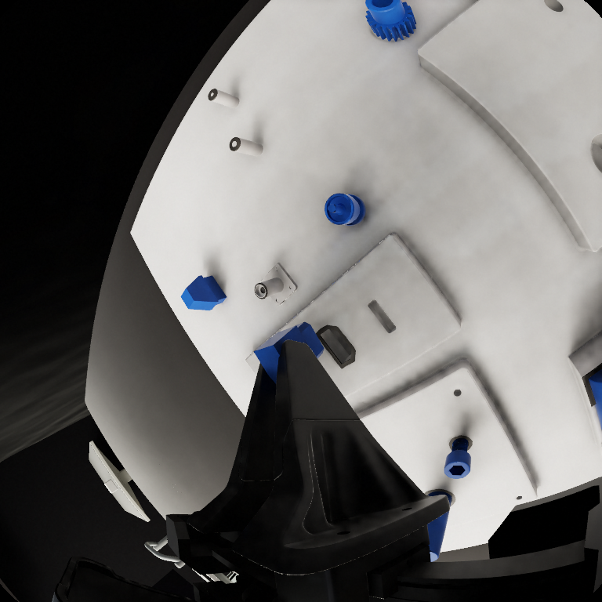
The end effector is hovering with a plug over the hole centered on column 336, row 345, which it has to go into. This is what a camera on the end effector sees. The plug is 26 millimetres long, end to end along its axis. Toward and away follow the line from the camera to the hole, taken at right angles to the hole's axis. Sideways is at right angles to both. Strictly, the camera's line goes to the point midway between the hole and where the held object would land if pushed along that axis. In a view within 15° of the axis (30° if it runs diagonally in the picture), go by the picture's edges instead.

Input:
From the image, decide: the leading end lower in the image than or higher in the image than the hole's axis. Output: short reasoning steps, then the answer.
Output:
Leading end at x=310, y=338, hole at x=336, y=345
Gap along the axis ≈ 15.0 mm
Pushed straight in, it lands at x=324, y=327
Its miss has a component of 21.2 px up in the image
Scale that way ≈ 2.03 px/mm
Offset = 21.2 / 2.03 = 10.4 mm
Answer: Higher

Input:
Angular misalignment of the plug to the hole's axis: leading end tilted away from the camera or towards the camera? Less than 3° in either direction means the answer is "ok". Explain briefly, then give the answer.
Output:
Leading end at x=310, y=338
10 mm back along its center line: x=298, y=350
If it were straight, that would be at x=299, y=347
The difference has a component of 2.5 px away from the camera
At about 1.84 px/mm, that's 2.5 / 1.84 = 1.4 mm
Its back end leans asin(1.4 / 10) = 8° that way, so its leading end points towards the camera
Answer: Towards
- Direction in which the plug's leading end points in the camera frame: [0.52, -0.39, 0.76]
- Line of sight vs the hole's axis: 33°
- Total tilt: 9°
